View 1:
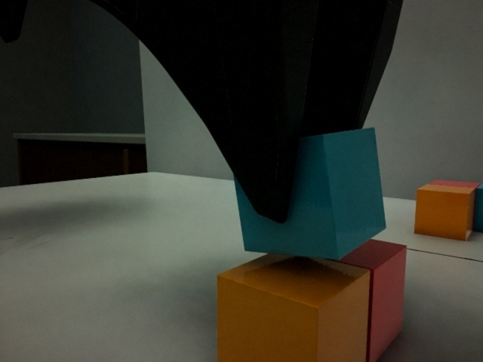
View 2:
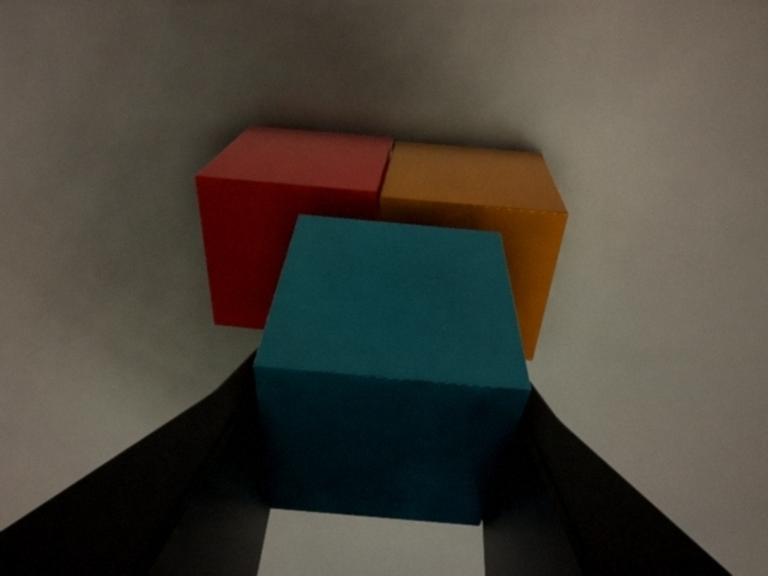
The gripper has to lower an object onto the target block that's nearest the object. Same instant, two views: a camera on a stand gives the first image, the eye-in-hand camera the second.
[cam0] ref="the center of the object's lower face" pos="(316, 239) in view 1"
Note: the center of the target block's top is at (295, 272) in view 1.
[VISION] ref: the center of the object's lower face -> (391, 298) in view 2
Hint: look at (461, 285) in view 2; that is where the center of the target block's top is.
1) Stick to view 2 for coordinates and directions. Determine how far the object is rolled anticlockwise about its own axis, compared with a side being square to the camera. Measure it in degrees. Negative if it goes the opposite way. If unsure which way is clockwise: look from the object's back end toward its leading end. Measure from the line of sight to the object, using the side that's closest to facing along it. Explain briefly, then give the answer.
Across its leading end, its midline runs from (300, 290) to (481, 307)
Square to the camera, that would run from (300, 293) to (482, 304)
So it's rolled about 2° clockwise
So: -2
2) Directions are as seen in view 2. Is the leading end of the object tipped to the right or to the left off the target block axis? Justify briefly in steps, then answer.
Leading end at (391, 298)
30 mm back along its center line: (385, 409)
If it were straight, that would be at (376, 391)
The difference has a component of 9.2 px to the right
At about 5.68 px/mm, that's 9.2 / 5.68 = 1.6 mm
Its back end leans asin(1.6 / 30) = 3° that way, so its leading end points to the left
So: Left
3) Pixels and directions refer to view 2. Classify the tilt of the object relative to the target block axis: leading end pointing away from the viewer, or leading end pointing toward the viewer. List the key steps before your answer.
If it were straight, the object would be seen about 33° from end-on
It's seen about 41° from end-on
Its back end leans 41 - 33 = 8° away from the viewer, so its leading end points toward the viewer
So: Toward
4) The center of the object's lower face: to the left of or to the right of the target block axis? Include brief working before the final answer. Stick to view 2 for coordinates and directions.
Leading end at (391, 298), target block at (461, 285)
Gap along the axis ≈ 8.4 mm
Pushed straight on, it lands at (394, 279)
Its miss has a component of 67.4 px to the left
Scale that way ≈ 4.35 px/mm
Offset = 67.4 / 4.35 = 15.5 mm
So: Left
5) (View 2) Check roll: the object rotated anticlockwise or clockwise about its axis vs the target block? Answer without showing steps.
Clockwise
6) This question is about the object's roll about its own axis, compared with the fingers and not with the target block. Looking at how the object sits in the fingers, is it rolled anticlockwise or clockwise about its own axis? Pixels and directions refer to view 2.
Clockwise
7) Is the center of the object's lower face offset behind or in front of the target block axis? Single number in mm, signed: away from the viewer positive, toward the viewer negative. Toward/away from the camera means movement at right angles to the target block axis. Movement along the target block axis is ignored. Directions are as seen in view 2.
-0.3
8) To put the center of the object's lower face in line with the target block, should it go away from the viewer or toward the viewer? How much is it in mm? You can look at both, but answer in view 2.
0.3 mm away
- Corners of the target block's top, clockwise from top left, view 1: (215, 274), (279, 248), (371, 269), (318, 308)
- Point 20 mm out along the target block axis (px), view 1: (296, 217)
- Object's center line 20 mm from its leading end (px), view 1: (309, 189)
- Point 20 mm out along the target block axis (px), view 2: (463, 336)
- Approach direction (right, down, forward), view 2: [0.10, -0.52, 0.85]
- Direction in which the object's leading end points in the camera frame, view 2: [0.05, -0.64, 0.77]
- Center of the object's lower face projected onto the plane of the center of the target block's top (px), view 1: (315, 260)
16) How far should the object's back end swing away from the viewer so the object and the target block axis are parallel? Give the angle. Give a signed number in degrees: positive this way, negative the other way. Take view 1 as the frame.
-1
